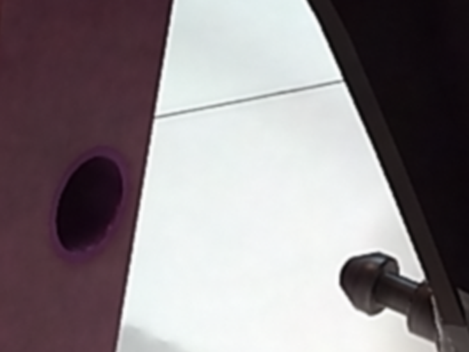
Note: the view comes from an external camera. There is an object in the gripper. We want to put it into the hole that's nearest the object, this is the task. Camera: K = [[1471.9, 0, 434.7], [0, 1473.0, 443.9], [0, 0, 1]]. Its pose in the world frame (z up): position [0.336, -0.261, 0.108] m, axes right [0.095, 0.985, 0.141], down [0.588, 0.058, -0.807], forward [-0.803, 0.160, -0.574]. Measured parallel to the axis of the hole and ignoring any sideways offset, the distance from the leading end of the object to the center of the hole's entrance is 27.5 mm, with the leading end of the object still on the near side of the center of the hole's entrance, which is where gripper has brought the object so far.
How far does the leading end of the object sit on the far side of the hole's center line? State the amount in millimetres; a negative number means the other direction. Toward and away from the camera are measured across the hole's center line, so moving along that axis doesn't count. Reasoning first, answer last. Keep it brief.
Leading end at (345, 271), hole at (90, 205)
Gap along the axis ≈ 27.5 mm
Pushed straight in, it lands at (116, 178)
Its miss has a component of 14.3 px further from the camera
Scale that way ≈ 5.79 px/mm
Offset = 14.3 / 5.79 = 2.5 mm
So: 2.5
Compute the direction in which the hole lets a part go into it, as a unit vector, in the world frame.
[-0.57, -0.82, 0.00]
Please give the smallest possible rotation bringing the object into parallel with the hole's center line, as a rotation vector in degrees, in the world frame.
[0, 0, 1]
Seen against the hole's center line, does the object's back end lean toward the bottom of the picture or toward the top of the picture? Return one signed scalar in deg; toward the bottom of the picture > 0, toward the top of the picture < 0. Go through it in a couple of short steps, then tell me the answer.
Leading end at (345, 271)
10 mm back along its center line: (435, 309)
If it were straight, that would be at (436, 308)
The difference has a component of 1.0 px toward the bottom of the picture
At about 10.79 px/mm, that's 1.0 / 10.79 = 0.1 mm
Its back end leans asin(0.1 / 10) = 1° that way, so its leading end points toward the top of the picture
So: 1
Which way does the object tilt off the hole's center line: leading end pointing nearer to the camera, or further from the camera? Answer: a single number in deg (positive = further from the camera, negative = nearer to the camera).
1
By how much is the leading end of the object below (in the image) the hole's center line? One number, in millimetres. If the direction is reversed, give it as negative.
-3.5
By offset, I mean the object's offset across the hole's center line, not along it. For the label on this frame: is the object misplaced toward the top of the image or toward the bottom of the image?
Top
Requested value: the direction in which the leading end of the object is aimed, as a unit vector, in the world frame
[-0.58, -0.81, 0.00]
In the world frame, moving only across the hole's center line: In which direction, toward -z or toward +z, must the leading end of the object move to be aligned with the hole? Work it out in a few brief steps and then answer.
Move toward the bottom of the picture ≈ 3.5 mm, along [0.45, -0.31, -0.84]
Move further from the camera ≈ -2.5 mm, along [-0.69, 0.48, -0.54]
z: 3.5 × -0.84 + -2.5 × -0.54 = -1.6 mm
So: -z
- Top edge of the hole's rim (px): (108, 157)
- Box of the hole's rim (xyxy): [56, 155, 122, 253]
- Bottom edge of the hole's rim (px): (71, 252)
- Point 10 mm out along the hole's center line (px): (170, 238)
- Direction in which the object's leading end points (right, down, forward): [-0.86, -0.39, 0.33]
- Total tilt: 1 deg
